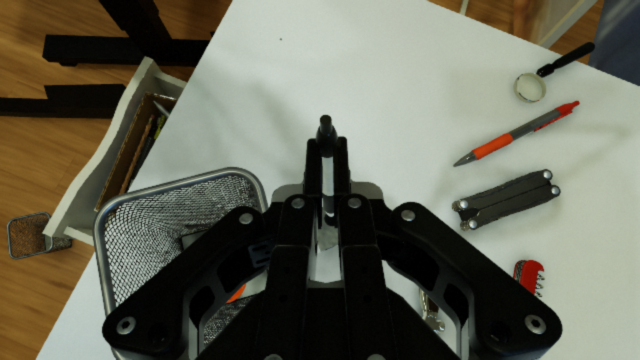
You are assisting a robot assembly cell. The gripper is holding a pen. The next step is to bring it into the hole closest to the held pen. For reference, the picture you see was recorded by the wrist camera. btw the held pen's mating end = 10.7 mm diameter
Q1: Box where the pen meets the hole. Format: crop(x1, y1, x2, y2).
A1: crop(290, 180, 390, 280)
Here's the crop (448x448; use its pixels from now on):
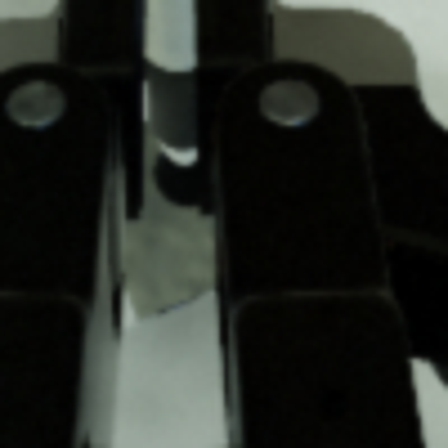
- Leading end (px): (185, 157)
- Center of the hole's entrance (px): (188, 172)
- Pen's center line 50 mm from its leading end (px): (179, 63)
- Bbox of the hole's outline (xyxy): [153, 138, 223, 207]
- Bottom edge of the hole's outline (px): (188, 207)
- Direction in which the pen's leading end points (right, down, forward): [0.04, 0.36, 0.93]
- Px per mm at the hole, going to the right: 5.9

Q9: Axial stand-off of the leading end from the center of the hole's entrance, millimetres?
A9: Unclear from nearly end-on: roughly 0 to 22 mm. A side view would settle it.
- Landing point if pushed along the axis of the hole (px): (184, 159)

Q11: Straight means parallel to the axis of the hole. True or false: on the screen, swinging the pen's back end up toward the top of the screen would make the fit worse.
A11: True

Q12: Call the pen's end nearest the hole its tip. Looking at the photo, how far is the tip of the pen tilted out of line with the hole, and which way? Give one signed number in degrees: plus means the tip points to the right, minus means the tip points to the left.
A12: 6°

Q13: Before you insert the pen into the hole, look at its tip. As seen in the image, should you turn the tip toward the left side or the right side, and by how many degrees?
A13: The left side, 6 degrees

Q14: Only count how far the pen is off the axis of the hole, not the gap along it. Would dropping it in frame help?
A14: Yes
